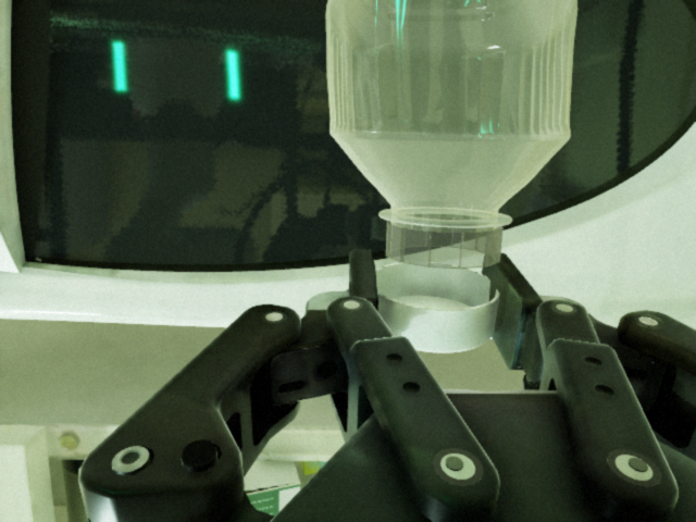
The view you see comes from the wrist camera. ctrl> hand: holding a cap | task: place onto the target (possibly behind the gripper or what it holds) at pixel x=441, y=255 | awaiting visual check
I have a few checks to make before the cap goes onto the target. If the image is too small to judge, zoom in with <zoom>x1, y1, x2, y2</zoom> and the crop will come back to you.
<zoom>330, 190, 540, 400</zoom>
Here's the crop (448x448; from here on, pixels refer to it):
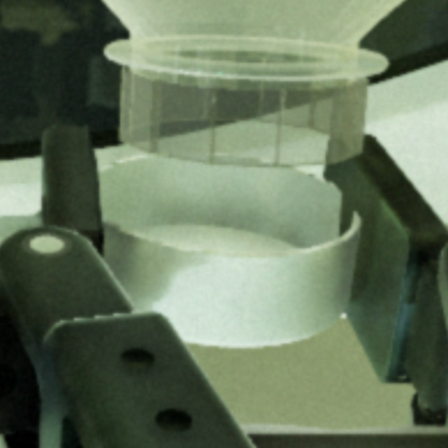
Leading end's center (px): (219, 197)
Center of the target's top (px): (237, 140)
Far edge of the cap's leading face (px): (223, 153)
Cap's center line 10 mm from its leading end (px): (213, 260)
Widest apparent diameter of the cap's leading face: 281 px
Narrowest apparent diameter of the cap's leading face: 101 px
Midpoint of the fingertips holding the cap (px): (202, 185)
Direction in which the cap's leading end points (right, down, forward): [0.04, -0.94, -0.33]
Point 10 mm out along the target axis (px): (233, 207)
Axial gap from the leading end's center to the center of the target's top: 8.6 mm
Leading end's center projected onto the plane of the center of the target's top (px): (223, 139)
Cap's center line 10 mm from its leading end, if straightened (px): (215, 263)
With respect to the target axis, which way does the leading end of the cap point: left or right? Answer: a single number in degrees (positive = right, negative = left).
2
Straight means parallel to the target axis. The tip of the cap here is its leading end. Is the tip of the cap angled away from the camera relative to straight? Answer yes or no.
no
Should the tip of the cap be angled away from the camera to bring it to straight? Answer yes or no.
yes
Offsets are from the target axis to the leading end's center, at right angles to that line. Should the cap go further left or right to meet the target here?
right
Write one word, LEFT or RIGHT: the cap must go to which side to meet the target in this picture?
RIGHT
